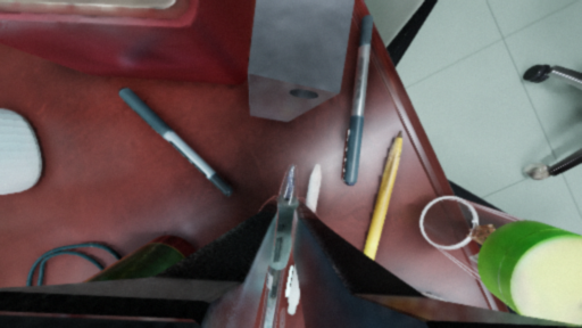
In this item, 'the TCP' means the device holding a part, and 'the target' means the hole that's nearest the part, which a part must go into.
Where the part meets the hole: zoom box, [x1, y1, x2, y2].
[160, 60, 400, 300]
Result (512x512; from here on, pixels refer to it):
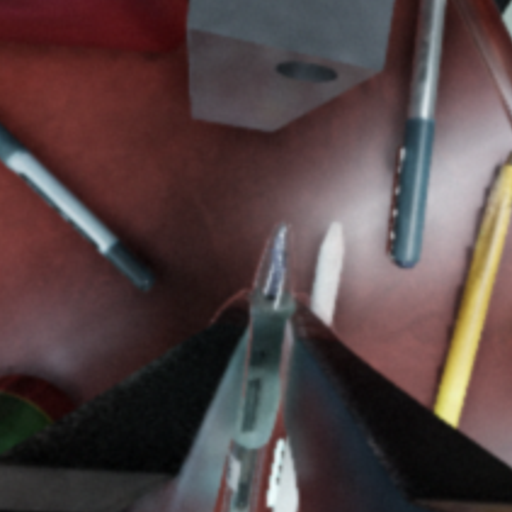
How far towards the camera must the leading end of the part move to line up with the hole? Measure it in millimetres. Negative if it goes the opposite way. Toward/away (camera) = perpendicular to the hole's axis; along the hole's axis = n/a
0.1
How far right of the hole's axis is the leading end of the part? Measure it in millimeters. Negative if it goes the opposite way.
-0.3
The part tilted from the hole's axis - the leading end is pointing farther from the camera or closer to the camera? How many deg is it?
16° closer
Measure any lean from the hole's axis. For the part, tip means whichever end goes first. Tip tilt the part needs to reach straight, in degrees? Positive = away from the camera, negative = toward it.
+16°
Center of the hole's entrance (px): [306, 72]
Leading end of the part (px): [283, 223]
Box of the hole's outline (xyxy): [275, 61, 337, 82]
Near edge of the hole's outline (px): [308, 62]
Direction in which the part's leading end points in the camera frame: [0.14, -0.93, -0.35]
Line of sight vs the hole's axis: 74°
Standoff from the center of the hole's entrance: 29.2 mm
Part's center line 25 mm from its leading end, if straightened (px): [266, 344]
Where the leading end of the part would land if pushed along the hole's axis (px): [304, 72]
